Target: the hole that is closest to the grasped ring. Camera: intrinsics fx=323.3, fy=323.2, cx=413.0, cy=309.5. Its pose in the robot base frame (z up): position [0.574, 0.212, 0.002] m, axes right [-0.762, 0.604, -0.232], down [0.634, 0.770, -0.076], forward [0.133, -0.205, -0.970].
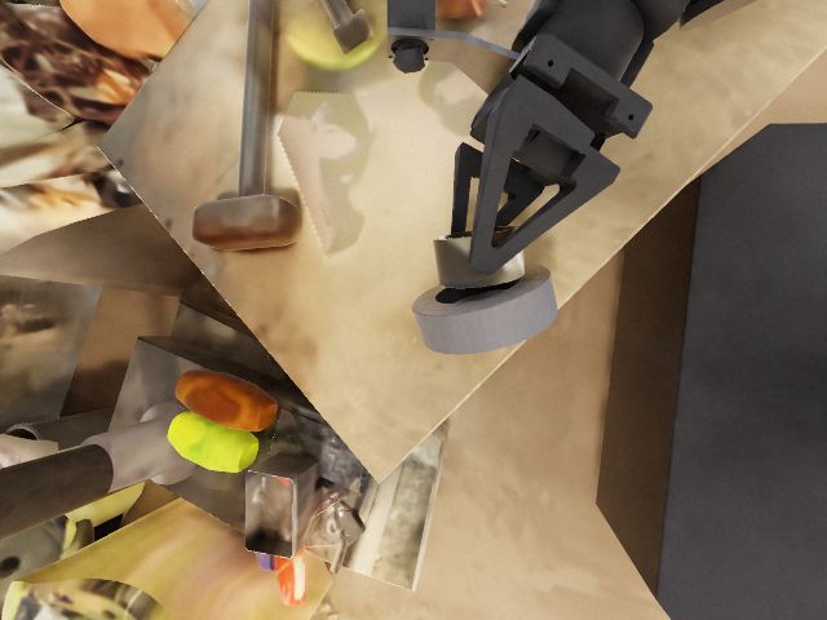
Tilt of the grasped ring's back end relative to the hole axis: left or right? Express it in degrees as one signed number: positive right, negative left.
8

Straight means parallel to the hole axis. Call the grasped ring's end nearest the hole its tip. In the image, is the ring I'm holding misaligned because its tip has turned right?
No

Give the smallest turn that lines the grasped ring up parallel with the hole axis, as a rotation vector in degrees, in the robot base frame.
[-1, 4, 8]

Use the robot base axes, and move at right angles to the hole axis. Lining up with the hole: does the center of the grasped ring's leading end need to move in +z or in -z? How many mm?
Hard to tell from this view: somewhere between 6.0 mm -z and 10.0 mm +z. A closer look or another angle would help.

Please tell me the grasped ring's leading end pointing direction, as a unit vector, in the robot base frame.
[0.52, 0.77, -0.37]

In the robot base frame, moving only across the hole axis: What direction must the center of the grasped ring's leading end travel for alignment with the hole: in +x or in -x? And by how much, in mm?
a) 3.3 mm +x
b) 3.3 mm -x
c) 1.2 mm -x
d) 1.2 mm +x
a

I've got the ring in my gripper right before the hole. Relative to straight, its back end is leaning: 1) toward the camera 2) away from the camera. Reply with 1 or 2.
2

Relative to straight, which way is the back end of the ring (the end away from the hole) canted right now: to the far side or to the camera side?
Far side

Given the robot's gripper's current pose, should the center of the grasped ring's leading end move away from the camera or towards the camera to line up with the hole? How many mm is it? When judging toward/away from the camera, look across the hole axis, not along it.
Hard to tell from this view: somewhere between 10.0 mm towards and 5.0 mm away. A closer look or another angle would help.

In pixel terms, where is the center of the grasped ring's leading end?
(480, 277)

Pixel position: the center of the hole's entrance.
(476, 286)

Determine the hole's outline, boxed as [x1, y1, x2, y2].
[435, 271, 521, 303]

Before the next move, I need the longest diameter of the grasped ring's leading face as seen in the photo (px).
87

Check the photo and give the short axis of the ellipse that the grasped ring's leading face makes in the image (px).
17

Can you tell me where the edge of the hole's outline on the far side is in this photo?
(474, 276)

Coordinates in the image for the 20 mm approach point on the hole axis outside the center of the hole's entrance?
(469, 258)

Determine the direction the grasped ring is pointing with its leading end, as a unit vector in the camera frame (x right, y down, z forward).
[0.16, 0.95, 0.27]

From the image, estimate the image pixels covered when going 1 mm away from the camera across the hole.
0.4

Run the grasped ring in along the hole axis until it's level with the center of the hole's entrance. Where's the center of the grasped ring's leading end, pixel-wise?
(482, 285)
